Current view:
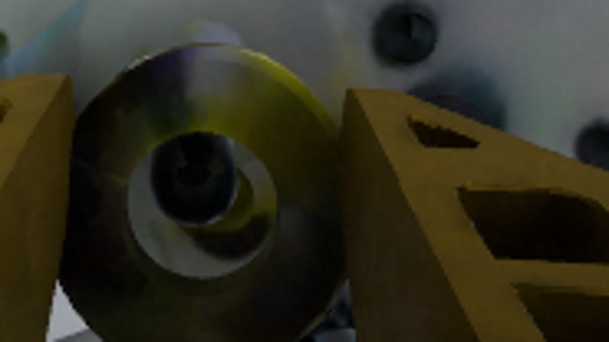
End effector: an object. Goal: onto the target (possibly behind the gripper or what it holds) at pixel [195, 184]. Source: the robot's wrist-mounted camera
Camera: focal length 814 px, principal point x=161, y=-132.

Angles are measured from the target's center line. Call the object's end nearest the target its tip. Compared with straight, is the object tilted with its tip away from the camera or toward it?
It's tilted with its tip away from the camera.
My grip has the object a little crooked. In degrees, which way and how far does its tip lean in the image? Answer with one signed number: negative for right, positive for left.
-4.1°
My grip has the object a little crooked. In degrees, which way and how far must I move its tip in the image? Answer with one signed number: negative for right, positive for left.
4.1°
